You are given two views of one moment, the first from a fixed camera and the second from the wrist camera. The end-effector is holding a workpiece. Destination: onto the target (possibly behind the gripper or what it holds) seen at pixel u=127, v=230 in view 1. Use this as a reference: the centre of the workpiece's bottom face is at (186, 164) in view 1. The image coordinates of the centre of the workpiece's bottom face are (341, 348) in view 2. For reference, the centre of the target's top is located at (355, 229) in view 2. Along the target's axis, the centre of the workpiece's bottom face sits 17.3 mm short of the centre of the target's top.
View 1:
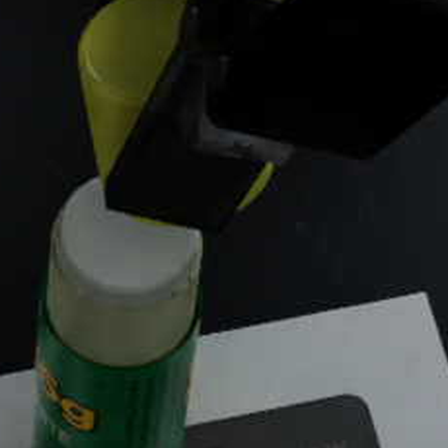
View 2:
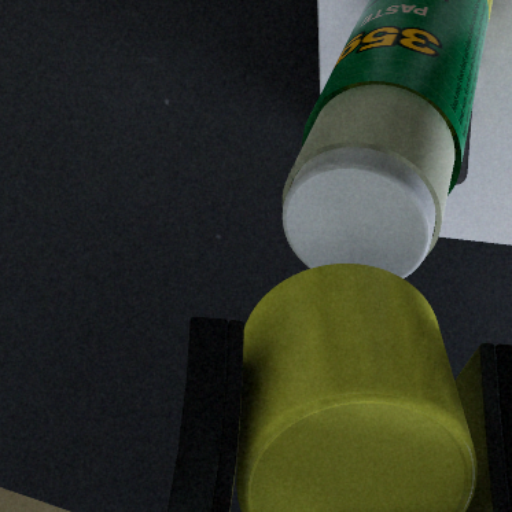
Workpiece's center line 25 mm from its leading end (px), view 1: (168, 59)
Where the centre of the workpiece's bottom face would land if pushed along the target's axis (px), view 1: (180, 214)

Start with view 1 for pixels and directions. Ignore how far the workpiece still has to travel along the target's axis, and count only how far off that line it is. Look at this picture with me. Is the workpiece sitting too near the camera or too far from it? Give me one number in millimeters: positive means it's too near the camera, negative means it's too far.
-4.5 mm

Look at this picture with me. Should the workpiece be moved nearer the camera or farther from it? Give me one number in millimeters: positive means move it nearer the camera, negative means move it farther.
+4.5 mm
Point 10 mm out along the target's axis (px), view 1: (130, 202)
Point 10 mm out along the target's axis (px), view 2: (342, 267)

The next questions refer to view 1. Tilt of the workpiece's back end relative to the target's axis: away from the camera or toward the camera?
Away

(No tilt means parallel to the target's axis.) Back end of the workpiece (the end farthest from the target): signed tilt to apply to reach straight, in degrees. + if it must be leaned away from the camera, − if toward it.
-13°
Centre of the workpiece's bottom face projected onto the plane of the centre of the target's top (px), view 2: (362, 278)
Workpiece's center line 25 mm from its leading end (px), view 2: (356, 466)
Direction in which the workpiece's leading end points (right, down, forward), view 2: [-0.10, -0.43, 0.90]

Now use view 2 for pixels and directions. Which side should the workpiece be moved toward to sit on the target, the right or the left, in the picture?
left

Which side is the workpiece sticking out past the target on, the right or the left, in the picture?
right

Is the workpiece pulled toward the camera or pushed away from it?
pushed

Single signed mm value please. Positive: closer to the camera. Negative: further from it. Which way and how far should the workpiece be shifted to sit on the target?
9.2
